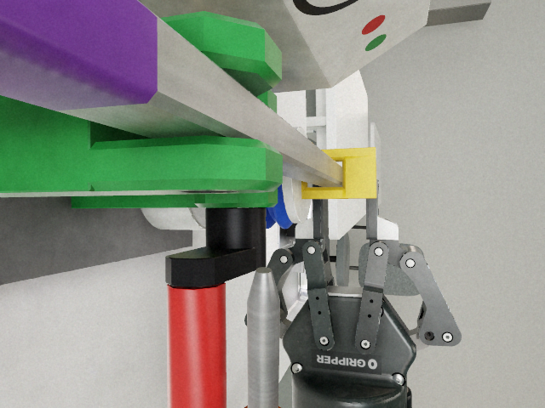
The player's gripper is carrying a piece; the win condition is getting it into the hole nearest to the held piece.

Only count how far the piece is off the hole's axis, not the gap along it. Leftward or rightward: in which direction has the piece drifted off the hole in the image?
Rightward
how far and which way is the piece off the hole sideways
9.5 mm right
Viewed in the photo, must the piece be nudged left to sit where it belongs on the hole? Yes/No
Yes
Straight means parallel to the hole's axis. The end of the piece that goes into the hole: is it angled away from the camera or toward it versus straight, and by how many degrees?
Toward the camera, 15°
